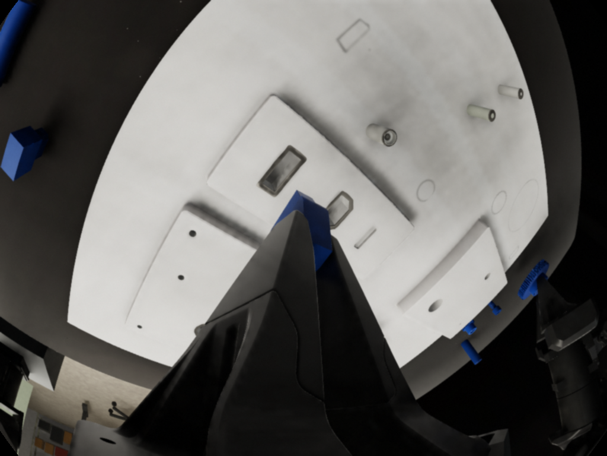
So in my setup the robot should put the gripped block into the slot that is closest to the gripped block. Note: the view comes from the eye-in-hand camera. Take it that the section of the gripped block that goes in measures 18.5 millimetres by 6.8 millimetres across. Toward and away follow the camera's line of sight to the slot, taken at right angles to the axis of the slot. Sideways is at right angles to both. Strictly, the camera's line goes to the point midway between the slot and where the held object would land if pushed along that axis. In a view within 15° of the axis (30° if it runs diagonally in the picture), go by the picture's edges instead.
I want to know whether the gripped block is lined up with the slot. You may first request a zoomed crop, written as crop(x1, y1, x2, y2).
crop(210, 110, 350, 250)
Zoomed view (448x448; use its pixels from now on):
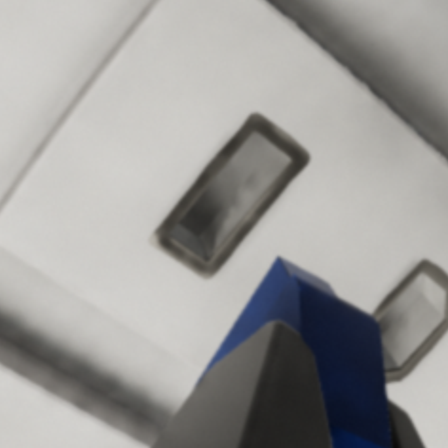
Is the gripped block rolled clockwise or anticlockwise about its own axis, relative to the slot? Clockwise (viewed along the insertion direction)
anticlockwise
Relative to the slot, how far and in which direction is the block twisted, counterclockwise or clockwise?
It's twisted 8° counterclockwise.
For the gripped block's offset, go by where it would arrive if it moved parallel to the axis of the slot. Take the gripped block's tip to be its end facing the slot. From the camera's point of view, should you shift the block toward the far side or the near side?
The near side
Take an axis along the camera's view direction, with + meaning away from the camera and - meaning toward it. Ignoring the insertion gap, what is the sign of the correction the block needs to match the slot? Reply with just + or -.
-
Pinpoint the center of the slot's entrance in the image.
(230, 197)
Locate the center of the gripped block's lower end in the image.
(259, 337)
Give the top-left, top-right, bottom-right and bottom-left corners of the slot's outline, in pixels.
(254, 129), (294, 161), (208, 263), (167, 235)
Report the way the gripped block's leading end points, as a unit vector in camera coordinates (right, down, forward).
[-0.24, -0.50, 0.84]
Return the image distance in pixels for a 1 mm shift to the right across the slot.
7.1
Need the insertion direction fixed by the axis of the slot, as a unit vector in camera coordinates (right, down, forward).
[-0.24, -0.51, 0.83]
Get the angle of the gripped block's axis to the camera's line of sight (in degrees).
29
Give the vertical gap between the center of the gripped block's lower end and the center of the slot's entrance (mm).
29.8
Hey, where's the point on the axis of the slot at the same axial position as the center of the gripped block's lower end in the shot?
(274, 282)
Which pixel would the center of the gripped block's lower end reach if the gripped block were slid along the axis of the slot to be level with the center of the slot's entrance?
(219, 241)
